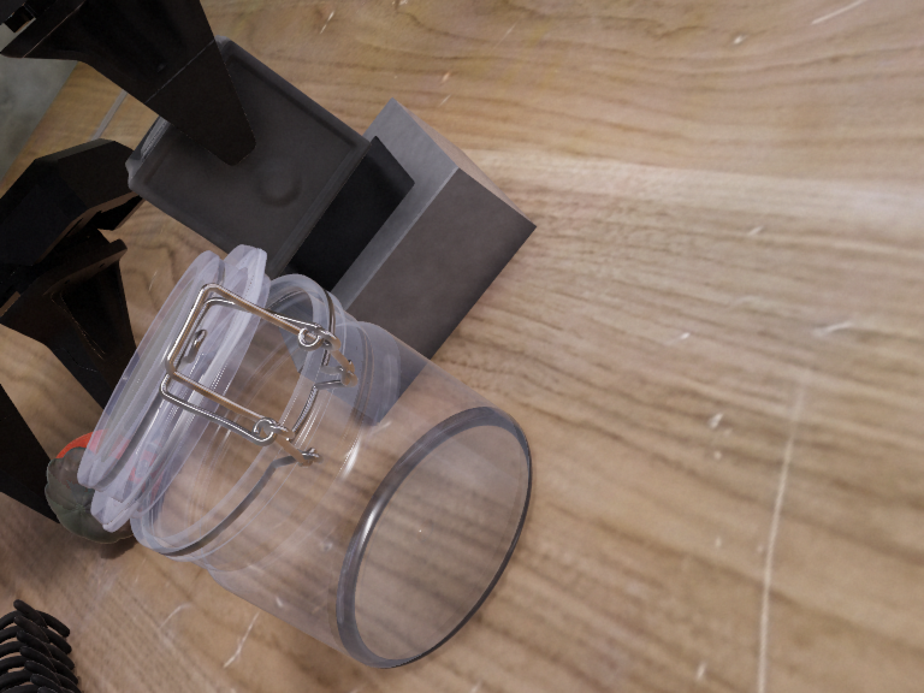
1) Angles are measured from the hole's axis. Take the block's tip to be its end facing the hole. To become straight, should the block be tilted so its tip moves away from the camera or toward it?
It should be tilted so its tip moves away from the camera.
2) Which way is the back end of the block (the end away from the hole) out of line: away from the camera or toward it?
Away from the camera
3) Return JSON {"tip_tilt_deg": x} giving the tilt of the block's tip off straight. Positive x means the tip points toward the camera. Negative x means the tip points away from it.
{"tip_tilt_deg": 8}
